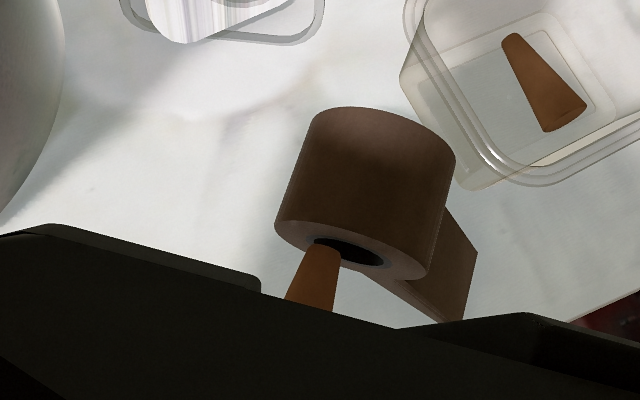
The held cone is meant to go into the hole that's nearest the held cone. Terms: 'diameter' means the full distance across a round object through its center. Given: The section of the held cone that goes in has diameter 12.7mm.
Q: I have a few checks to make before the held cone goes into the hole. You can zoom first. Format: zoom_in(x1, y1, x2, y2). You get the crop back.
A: zoom_in(240, 150, 430, 340)
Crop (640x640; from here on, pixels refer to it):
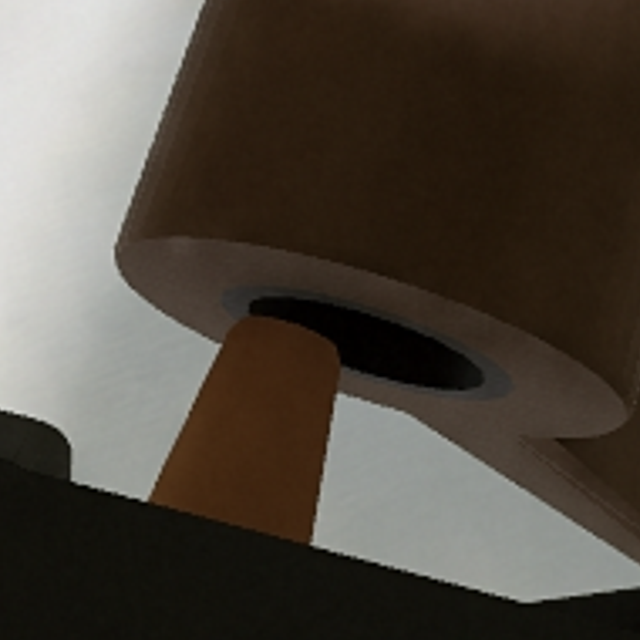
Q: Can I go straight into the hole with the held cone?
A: Not yet. Move the held cone 5.1 mm to the right and 5.2 mm further from the camera. Then push it straight in.
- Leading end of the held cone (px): [289, 331]
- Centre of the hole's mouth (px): [365, 345]
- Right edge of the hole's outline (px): [484, 383]
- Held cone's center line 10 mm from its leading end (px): [244, 476]
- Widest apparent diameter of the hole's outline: 248 px
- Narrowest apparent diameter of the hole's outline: 57 px
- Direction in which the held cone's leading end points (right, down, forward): [0.30, -0.89, 0.34]
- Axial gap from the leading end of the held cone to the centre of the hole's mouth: 1.9 mm
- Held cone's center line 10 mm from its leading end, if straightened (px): [242, 476]
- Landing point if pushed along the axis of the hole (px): [298, 304]
